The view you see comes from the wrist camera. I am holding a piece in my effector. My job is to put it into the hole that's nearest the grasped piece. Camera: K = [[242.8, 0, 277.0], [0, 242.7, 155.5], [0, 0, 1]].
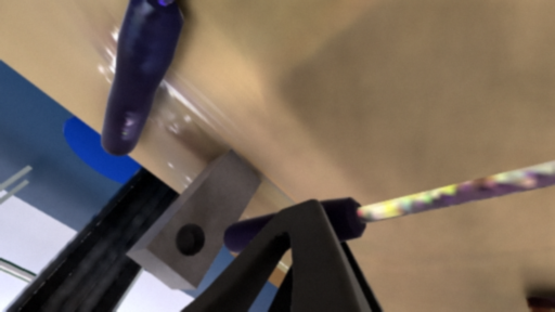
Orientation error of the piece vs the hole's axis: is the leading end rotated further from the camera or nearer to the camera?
Nearer
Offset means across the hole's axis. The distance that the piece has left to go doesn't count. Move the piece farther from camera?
No
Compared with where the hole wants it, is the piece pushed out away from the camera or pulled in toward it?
Pushed out
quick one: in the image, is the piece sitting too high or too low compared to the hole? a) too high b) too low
b
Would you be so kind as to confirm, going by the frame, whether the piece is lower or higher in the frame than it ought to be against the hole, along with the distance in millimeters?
Lower, 4.2 mm
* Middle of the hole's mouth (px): (190, 239)
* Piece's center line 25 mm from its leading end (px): (278, 229)
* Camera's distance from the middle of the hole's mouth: 13.4 cm
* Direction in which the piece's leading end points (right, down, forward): [-0.77, 0.32, 0.55]
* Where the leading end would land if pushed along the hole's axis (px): (197, 246)
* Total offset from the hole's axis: 5.1 mm
